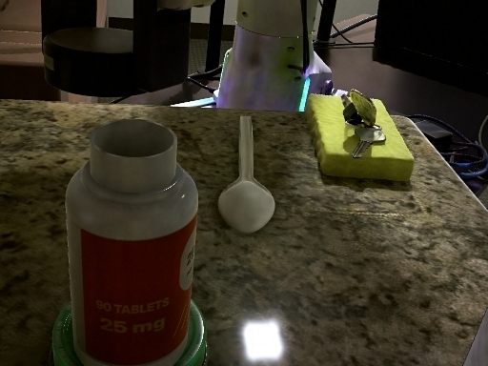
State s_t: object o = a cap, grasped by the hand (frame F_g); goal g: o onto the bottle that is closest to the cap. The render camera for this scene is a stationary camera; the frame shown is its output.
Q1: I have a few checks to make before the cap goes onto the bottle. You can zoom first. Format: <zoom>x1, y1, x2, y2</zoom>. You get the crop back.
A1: <zoom>0, 0, 270, 270</zoom>
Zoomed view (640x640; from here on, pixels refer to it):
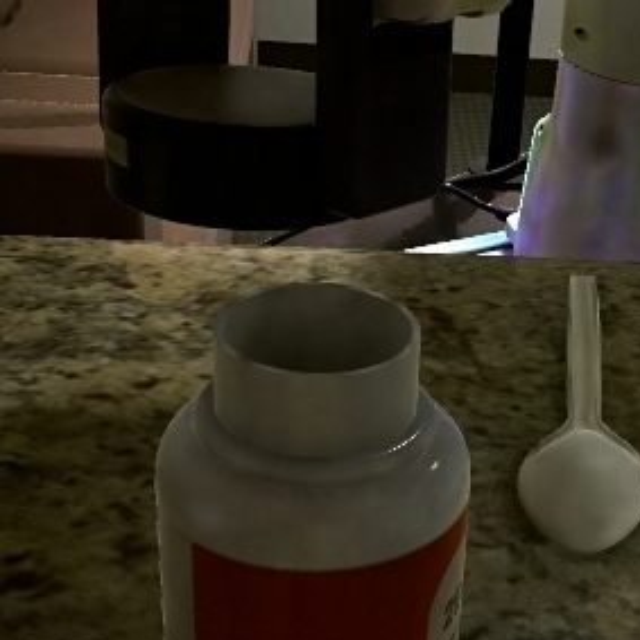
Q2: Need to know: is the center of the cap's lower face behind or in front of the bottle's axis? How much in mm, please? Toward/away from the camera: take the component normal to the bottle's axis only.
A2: behind, 7.1 mm
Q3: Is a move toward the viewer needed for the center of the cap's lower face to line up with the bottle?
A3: yes
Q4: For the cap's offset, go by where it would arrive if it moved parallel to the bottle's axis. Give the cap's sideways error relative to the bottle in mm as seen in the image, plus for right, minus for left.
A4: -10.5 mm
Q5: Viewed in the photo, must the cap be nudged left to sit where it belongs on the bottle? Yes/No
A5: No
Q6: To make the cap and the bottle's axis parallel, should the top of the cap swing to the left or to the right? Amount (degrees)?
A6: left, 1°
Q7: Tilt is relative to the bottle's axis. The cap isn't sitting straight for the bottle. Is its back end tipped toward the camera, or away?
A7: Away
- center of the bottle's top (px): [317, 326]
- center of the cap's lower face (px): [246, 189]
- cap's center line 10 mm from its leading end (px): [246, 123]
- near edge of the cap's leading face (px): [243, 232]
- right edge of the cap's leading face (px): [381, 195]
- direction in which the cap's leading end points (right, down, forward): [-0.10, 0.89, 0.44]
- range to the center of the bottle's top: 22.3 cm
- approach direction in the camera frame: [-0.11, 0.85, 0.52]
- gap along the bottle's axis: 19.3 mm
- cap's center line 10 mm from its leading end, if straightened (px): [245, 124]
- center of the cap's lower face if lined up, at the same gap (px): [319, 210]
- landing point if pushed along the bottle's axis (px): [248, 304]
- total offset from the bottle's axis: 12.7 mm
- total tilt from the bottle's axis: 5°
